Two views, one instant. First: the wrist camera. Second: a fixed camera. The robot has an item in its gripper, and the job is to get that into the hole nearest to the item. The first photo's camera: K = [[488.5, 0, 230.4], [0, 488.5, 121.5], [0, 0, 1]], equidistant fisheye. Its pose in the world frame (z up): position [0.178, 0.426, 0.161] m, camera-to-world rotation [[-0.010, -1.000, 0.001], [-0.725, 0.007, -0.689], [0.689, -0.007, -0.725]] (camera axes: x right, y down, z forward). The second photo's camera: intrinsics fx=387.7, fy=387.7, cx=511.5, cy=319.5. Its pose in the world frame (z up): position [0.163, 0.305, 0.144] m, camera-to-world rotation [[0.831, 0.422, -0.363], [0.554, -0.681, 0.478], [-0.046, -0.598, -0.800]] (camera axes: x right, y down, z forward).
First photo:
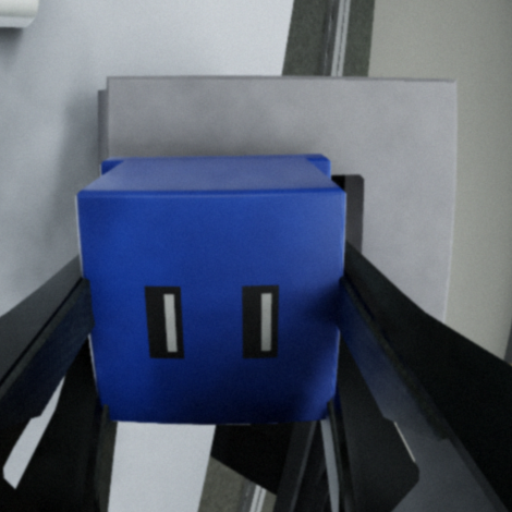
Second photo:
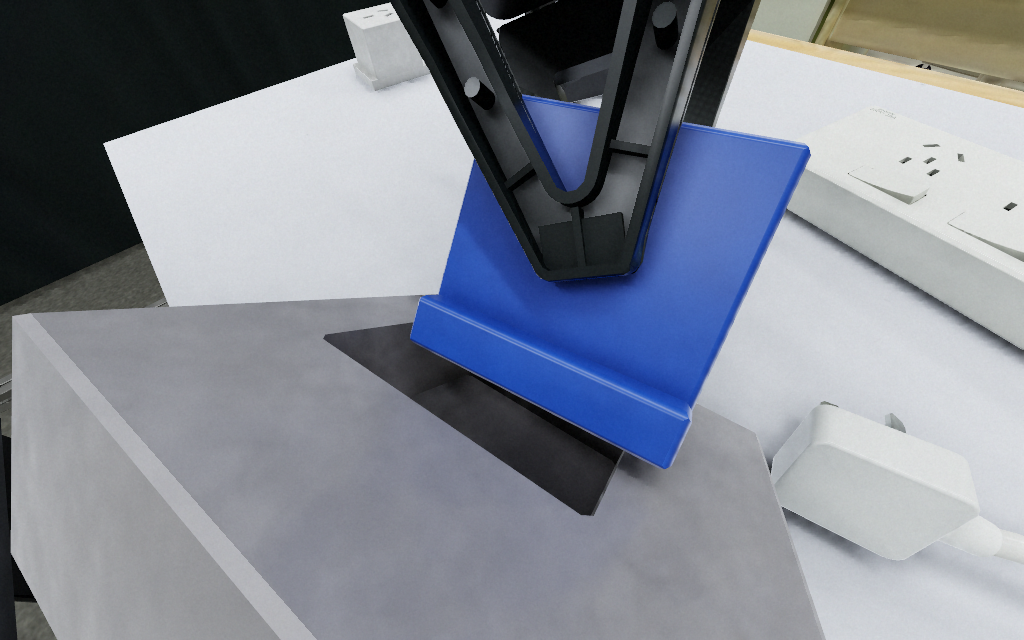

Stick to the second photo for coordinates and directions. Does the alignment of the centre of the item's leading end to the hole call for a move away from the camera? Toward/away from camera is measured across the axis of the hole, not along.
No
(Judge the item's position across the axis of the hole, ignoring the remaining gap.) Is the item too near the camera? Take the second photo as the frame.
No
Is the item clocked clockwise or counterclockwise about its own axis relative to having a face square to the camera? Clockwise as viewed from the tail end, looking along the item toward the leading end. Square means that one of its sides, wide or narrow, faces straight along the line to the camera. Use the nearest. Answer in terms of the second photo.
Clockwise
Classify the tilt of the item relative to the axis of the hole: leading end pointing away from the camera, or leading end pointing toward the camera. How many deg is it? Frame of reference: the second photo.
1.1° toward
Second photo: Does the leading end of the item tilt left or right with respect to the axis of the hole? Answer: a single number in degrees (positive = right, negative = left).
3.3
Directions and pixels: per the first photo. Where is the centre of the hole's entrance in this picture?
[256, 266]
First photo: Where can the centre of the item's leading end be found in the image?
[217, 245]
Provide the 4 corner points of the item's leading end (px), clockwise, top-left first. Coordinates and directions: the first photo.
[107, 155], [324, 153], [319, 321], [119, 323]
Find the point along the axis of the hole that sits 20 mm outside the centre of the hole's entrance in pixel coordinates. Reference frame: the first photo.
[262, 292]
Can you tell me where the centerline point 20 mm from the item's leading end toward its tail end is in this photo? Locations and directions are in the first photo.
[215, 273]
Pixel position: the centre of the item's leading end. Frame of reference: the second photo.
[569, 365]
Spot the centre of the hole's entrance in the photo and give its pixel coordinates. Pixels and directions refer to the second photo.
[519, 370]
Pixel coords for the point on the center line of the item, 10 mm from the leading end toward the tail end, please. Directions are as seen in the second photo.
[585, 322]
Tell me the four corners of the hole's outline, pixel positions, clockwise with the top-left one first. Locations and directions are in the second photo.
[318, 335], [491, 311], [652, 393], [590, 521]
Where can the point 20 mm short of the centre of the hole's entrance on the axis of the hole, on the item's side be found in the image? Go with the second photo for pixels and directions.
[557, 277]
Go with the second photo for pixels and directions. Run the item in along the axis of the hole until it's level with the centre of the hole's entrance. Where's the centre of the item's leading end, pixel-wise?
[565, 375]
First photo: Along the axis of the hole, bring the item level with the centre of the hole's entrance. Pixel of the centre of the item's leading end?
[217, 242]
